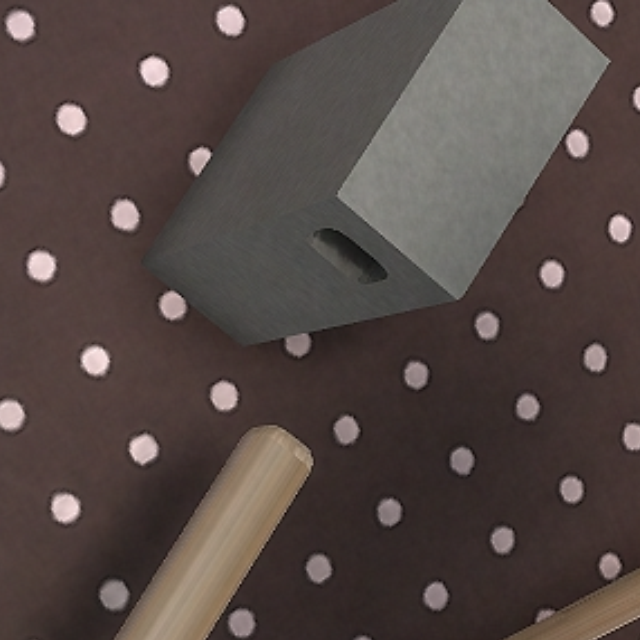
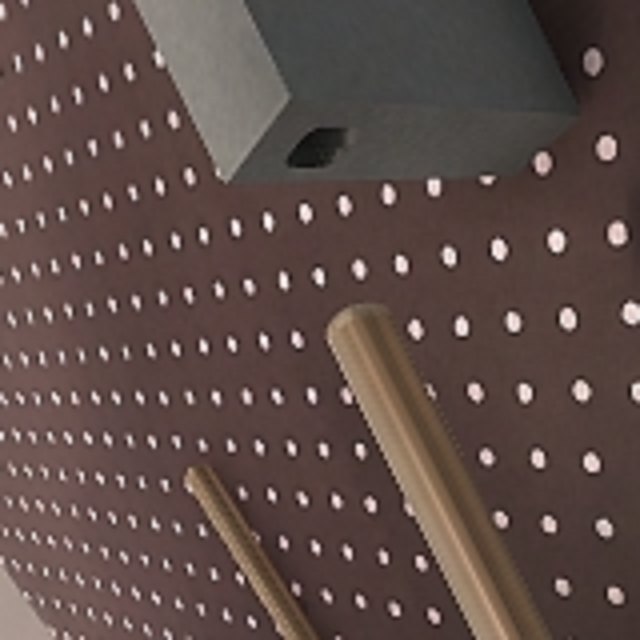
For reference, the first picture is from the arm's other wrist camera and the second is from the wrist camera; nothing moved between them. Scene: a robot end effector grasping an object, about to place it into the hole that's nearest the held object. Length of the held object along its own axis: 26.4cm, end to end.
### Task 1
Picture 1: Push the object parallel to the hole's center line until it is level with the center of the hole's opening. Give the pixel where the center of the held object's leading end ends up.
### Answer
[402, 256]
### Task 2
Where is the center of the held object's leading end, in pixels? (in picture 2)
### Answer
[351, 311]
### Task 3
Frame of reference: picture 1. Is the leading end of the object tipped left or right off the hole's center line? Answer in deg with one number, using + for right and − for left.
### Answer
0
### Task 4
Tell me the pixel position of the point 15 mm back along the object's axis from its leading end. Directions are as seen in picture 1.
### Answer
[205, 567]
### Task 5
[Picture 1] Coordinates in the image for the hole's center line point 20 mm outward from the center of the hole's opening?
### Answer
[244, 416]
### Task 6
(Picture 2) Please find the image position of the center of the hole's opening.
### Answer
[323, 147]
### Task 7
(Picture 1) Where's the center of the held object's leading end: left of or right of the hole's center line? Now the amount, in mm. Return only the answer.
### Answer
4.6 mm right
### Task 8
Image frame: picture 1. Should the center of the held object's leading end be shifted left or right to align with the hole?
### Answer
Left
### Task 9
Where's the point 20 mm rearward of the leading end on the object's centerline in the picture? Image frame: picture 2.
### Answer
[430, 471]
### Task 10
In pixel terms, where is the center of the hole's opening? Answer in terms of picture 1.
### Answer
[346, 256]
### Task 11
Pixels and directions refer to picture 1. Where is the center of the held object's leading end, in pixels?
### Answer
[286, 437]
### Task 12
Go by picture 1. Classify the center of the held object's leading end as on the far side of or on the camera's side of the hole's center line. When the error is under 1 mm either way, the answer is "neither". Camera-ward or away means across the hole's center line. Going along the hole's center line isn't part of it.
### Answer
Camera's side
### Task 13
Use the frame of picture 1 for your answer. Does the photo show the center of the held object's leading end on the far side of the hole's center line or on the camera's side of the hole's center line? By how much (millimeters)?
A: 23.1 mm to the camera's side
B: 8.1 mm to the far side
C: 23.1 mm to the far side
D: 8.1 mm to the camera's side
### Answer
D
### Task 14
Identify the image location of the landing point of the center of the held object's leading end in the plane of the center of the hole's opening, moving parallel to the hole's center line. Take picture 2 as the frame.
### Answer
[266, 137]
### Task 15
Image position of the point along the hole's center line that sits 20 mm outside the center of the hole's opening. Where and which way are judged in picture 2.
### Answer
[395, 295]
